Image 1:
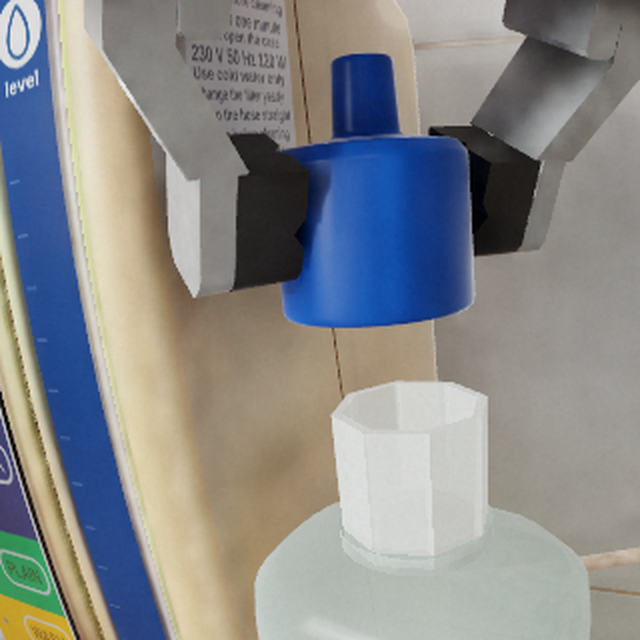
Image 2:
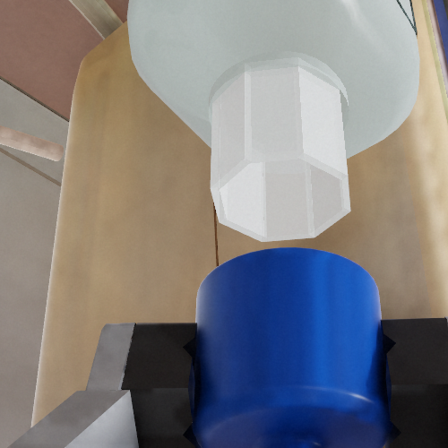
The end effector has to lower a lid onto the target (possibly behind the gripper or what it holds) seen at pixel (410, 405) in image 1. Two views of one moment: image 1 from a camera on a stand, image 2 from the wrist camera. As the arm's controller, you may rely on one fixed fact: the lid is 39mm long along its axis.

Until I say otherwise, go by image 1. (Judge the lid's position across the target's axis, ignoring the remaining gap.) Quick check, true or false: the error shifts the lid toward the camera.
False
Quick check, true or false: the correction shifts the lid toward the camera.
True
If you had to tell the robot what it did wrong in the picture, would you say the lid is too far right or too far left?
I'd say it's too far left.
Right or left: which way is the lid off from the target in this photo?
It's off to the left.
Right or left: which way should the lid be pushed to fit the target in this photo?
It should be pushed to the right.
